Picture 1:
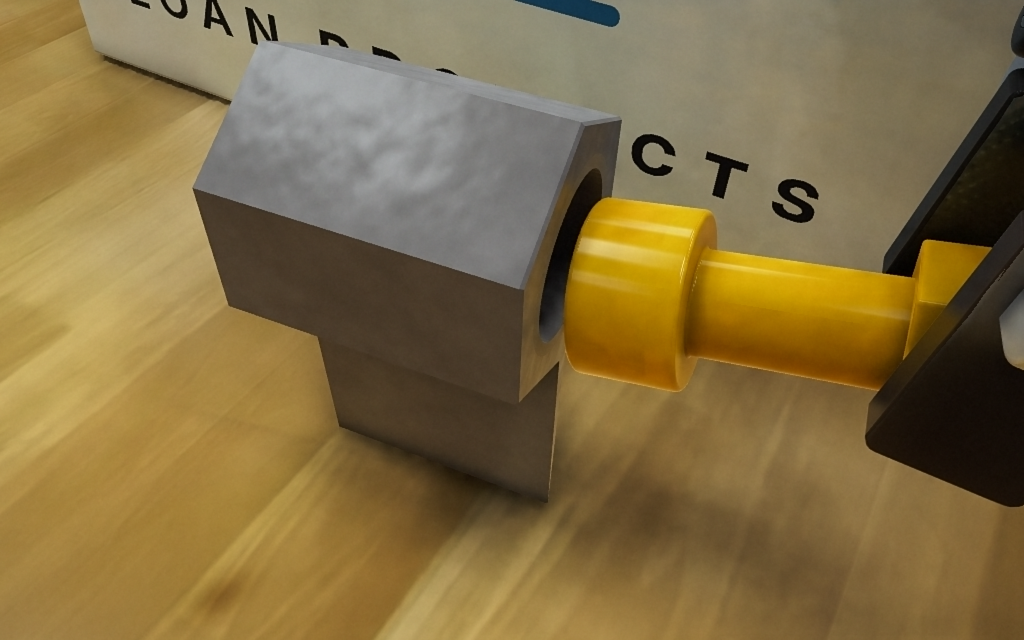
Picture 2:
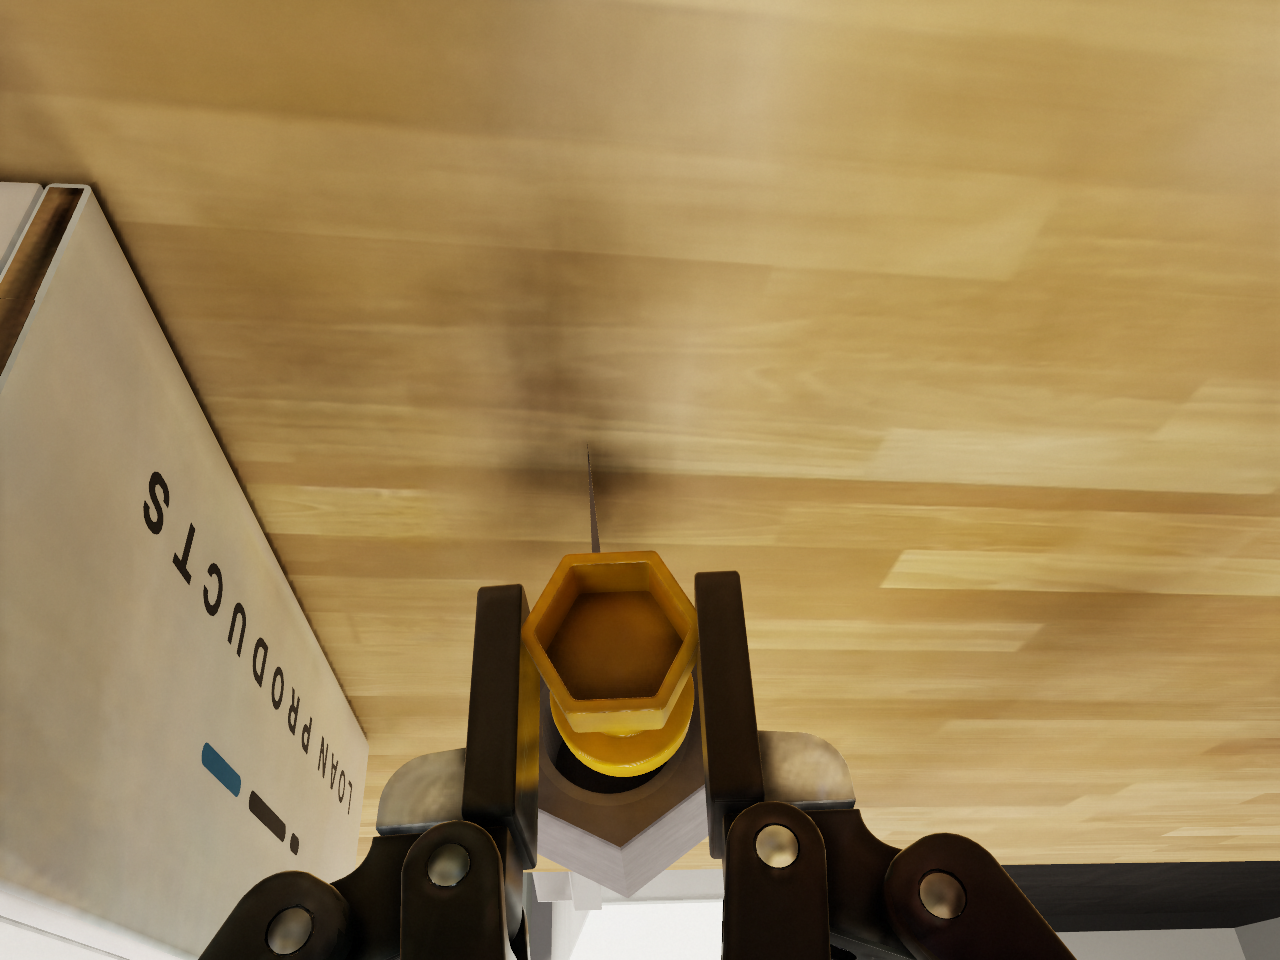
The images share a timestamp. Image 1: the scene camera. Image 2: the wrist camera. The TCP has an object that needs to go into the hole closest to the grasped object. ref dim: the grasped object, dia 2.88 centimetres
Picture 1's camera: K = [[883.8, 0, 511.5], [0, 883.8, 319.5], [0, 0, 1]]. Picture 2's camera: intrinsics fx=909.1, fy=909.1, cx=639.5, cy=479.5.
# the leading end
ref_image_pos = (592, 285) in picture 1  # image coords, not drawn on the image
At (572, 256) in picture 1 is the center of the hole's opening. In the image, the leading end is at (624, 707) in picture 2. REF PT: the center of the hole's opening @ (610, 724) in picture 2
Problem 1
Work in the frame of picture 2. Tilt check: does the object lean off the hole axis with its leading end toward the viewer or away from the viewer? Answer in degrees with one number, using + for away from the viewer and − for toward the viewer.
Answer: 10
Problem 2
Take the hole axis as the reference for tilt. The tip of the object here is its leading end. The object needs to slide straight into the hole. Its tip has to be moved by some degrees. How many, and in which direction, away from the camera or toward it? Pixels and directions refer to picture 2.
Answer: 10 degrees, toward the camera.
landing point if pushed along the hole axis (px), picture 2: (624, 715)
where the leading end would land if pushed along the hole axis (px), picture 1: (564, 276)
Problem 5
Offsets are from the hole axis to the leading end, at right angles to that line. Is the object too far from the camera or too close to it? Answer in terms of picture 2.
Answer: Too far from the camera, by 2 mm.
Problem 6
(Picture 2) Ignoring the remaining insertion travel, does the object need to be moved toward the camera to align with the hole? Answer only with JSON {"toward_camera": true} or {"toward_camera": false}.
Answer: {"toward_camera": true}
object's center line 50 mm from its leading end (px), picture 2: (616, 652)
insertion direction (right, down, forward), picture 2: [0.02, 0.56, 0.83]
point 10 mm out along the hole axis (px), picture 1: (629, 273)
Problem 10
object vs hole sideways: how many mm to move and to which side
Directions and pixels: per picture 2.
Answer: 3 mm, left
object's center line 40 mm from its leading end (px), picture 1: (851, 327)
